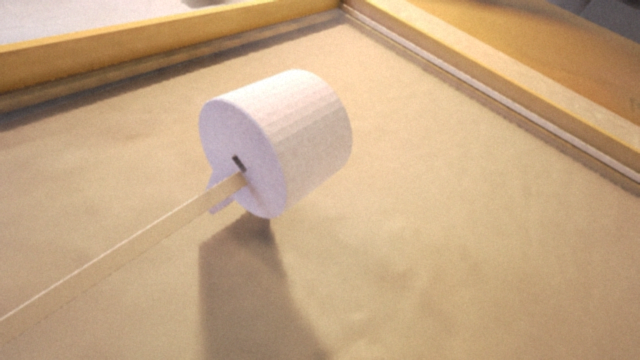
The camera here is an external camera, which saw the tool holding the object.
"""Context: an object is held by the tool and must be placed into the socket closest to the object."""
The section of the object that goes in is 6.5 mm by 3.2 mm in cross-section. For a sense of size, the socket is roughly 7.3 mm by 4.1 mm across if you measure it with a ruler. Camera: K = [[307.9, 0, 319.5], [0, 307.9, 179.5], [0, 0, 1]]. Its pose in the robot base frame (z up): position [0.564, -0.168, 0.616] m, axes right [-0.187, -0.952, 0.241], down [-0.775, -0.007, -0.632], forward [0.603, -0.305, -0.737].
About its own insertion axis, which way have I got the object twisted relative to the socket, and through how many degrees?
Clockwise, through 10 degrees.
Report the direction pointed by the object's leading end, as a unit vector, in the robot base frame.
[0.61, -0.79, 0.11]
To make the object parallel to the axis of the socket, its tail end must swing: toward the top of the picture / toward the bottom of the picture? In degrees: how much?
Up, 3°
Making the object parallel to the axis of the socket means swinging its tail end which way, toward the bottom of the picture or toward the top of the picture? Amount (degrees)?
Up, 3°
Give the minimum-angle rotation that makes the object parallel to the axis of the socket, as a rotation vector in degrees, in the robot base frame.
[5, 4, 1]
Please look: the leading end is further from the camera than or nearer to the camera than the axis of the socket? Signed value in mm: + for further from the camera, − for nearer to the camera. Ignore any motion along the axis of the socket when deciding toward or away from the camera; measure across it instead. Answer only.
2.7
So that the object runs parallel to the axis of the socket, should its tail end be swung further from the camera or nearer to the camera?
Nearer
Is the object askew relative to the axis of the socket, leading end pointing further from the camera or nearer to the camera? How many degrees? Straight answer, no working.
Nearer, 6°
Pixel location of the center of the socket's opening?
(239, 163)
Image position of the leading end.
(242, 177)
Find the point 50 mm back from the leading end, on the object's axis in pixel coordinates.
(100, 272)
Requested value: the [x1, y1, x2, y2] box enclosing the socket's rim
[231, 153, 247, 174]
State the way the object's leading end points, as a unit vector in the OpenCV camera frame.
[0.66, -0.53, 0.53]
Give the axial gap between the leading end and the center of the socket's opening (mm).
0.5 mm
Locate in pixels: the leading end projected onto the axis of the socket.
(238, 164)
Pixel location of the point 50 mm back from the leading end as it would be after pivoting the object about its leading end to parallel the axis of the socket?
(94, 266)
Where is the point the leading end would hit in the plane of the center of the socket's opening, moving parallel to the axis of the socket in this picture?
(243, 177)
